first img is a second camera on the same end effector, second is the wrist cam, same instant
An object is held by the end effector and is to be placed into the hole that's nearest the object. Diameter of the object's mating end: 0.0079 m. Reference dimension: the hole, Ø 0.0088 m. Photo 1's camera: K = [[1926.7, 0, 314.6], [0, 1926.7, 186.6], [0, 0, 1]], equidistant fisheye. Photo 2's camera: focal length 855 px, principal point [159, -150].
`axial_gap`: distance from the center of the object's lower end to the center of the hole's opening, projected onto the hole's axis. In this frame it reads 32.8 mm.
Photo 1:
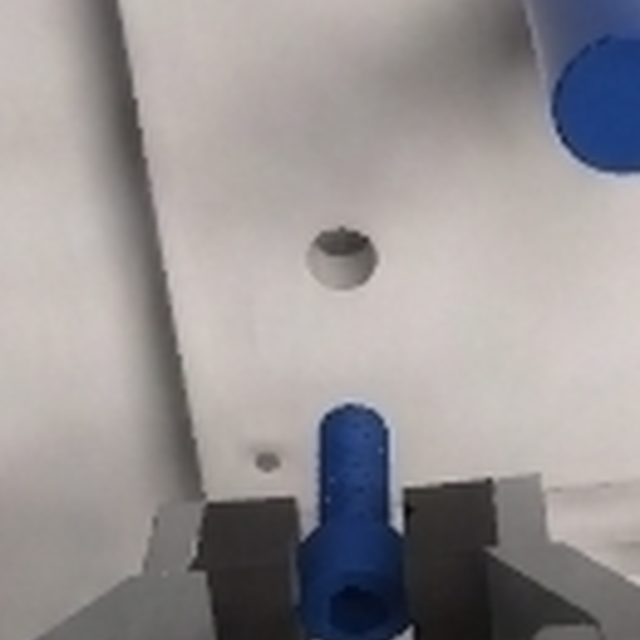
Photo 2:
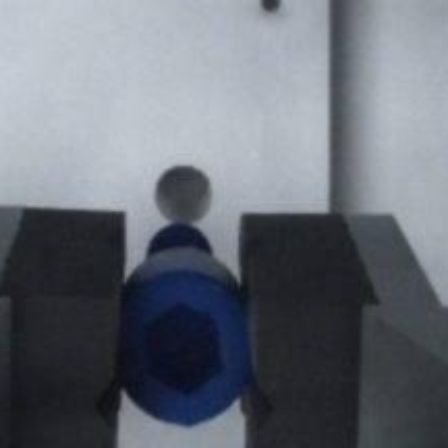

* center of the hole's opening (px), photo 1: [341, 260]
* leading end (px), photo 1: [352, 430]
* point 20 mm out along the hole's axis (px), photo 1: [342, 345]
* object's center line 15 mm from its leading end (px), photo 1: [354, 524]
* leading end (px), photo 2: [179, 257]
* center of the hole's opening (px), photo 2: [183, 194]
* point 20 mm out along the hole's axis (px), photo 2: [184, 245]
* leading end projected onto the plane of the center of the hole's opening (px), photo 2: [179, 172]
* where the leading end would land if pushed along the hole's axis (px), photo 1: [350, 283]
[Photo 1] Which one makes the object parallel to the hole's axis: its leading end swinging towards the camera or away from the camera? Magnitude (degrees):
7° away
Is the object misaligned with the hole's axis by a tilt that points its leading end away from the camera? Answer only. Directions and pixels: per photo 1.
no
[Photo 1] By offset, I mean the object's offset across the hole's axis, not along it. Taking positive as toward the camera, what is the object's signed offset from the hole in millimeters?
-3.3 mm
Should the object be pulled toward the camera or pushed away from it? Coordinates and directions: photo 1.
pulled
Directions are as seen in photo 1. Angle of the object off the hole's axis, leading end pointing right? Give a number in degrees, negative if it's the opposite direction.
0
